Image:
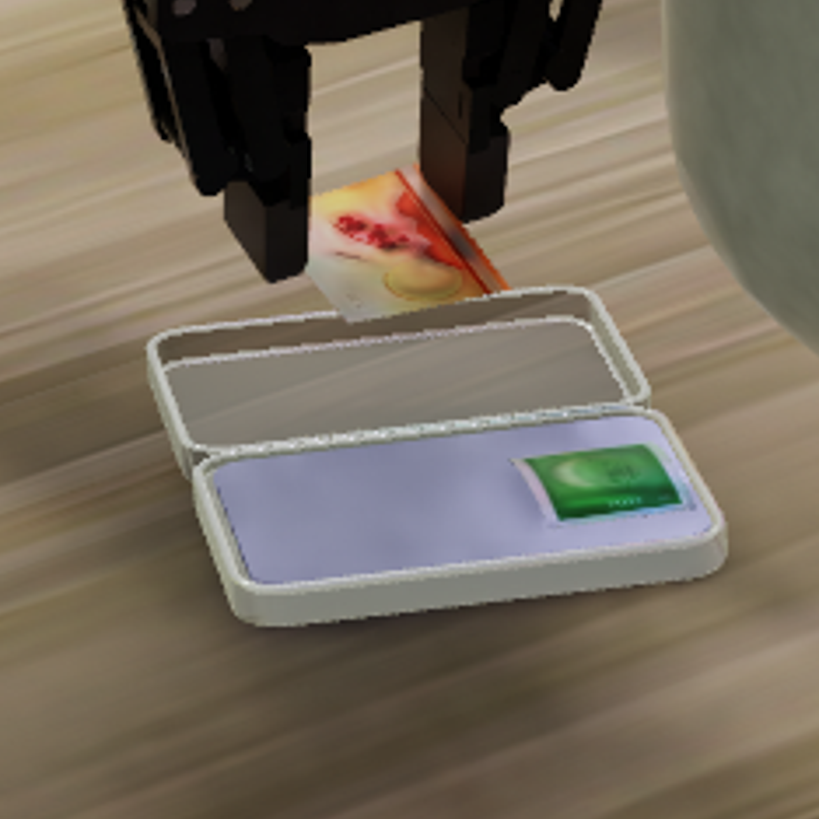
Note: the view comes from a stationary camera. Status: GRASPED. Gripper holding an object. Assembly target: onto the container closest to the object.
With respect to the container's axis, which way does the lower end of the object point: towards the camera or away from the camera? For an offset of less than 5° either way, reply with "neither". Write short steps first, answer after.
If it were straight, the object would be seen about 69° from end-on
It's seen about 56° from end-on
Its top leans 69 - 56 = 13° towards the camera, so its lower end points away from the camera
So: Away
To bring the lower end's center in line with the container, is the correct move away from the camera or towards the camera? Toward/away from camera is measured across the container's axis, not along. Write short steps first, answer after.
Lower end at (384, 251), container at (423, 432)
Gap along the axis ≈ 28.3 mm
Pushed straight on, it lands at (392, 404)
Its miss has a component of 29.4 px away from the camera
Scale that way ≈ 2.27 px/mm
Offset = 29.4 / 2.27 = 13.0 mm
So: Towards
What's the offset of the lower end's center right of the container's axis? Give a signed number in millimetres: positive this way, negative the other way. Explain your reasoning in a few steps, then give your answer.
Lower end at (384, 251), container at (423, 432)
Gap along the axis ≈ 28.3 mm
Pushed straight on, it lands at (392, 404)
Its miss has a component of 30.1 px left
Scale that way ≈ 5.86 px/mm
Offset = 30.1 / 5.86 = 5.1 mm
So: -5.1
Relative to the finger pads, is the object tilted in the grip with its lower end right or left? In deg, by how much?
Can't tell exactly from this view: probably between 62° left and 10° right. A closer look or another angle would help.
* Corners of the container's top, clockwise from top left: (138, 333), (590, 281), (738, 541), (236, 600)
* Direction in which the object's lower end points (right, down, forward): [0.05, 0.79, 0.62]
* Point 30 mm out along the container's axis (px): (415, 267)
